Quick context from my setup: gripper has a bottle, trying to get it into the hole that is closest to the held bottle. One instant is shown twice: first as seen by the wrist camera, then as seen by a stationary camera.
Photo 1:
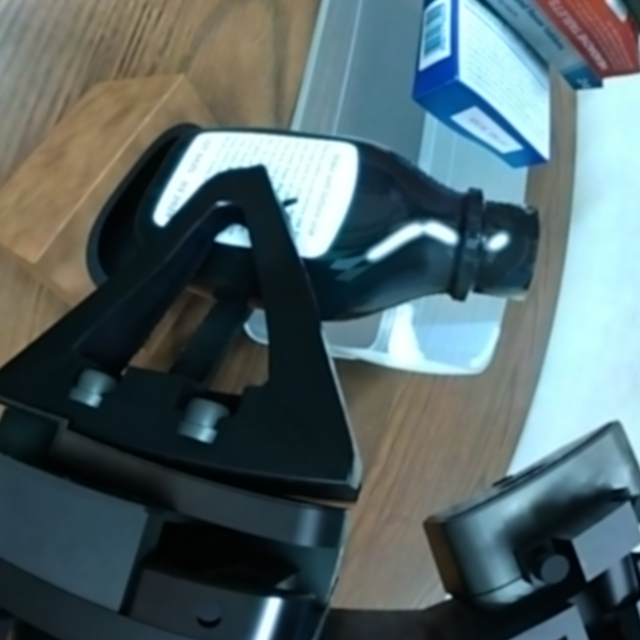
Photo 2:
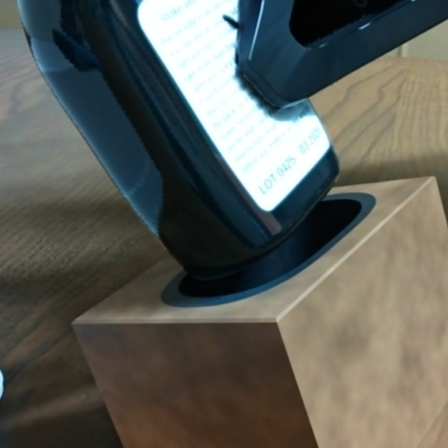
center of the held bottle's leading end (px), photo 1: [173, 198]
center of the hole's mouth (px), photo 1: [162, 212]
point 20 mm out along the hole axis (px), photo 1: [204, 222]
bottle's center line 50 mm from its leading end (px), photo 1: [325, 224]
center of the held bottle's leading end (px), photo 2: [273, 225]
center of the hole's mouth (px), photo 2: [273, 243]
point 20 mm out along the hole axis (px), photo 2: [249, 167]
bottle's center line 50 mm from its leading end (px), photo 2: [153, 39]
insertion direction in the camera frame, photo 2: [0.28, 0.90, 0.34]
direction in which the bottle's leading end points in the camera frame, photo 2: [0.52, 0.80, 0.32]
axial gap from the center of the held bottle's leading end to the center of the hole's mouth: 6.1 mm
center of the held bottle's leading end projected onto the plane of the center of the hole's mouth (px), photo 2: [280, 248]
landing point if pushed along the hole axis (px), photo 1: [160, 196]
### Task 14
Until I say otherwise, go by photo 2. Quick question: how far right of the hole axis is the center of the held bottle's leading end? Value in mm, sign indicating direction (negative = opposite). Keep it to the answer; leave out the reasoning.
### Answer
+1.2
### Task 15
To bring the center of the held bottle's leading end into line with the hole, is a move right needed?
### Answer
no
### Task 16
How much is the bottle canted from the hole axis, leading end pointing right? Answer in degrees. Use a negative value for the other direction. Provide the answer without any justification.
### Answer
+15
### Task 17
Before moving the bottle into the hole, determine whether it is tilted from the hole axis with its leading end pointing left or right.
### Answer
right
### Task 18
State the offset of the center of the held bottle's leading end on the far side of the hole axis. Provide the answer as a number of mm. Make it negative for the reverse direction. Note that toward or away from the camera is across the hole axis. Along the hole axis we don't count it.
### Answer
-5.4
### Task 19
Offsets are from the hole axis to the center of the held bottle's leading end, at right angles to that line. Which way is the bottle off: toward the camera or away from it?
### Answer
Toward the camera, 5.4 mm.
